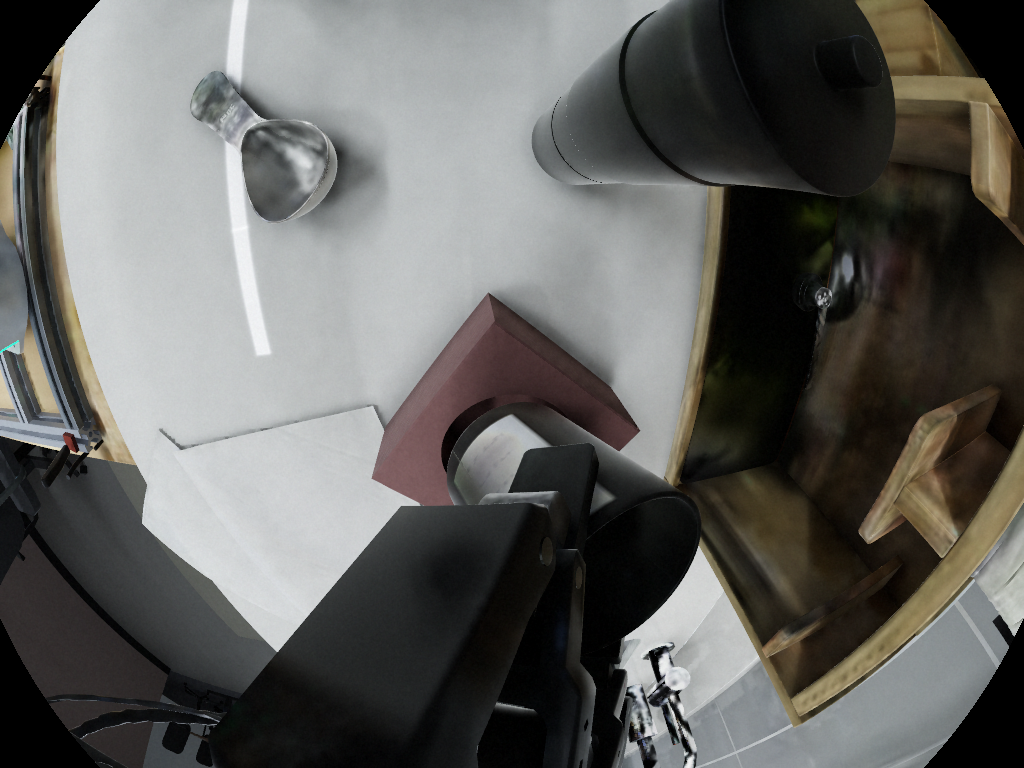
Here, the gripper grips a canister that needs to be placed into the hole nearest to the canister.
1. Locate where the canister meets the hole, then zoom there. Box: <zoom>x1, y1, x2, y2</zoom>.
<zoom>310, 370, 670, 730</zoom>
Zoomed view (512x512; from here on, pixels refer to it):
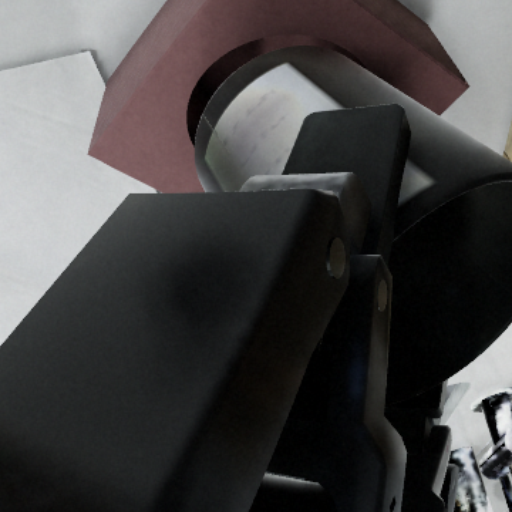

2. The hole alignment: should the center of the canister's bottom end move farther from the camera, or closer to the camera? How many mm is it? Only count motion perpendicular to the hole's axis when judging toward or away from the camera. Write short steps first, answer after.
Leading end at (287, 136), hole at (284, 119)
Gap along the axis ≈ 10.2 mm
Pushed straight in, it lands at (283, 116)
Its miss has a component of 2.8 px closer to the camera
Scale that way ≈ 2.33 px/mm
Offset = 2.8 / 2.33 = 1.2 mm
=> Farther, 1.2 mm

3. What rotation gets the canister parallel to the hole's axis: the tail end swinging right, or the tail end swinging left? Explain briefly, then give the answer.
Leading end at (287, 136)
50 mm back along its center line: (368, 223)
If it were straight, that would be at (310, 260)
The difference has a component of 63.1 px right
At about 4.02 px/mm, that's 63.1 / 4.02 = 15.7 mm
Its tail end leans asin(15.7 / 50) = 18° that way, so its leading end points left
=> Left

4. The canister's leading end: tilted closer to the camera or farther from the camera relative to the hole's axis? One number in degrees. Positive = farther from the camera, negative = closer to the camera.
8
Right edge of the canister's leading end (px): (370, 104)
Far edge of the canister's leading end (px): (304, 207)
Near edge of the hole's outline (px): (269, 36)
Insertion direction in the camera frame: [-0.11, -0.46, 0.88]
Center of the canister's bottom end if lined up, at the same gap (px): (287, 139)
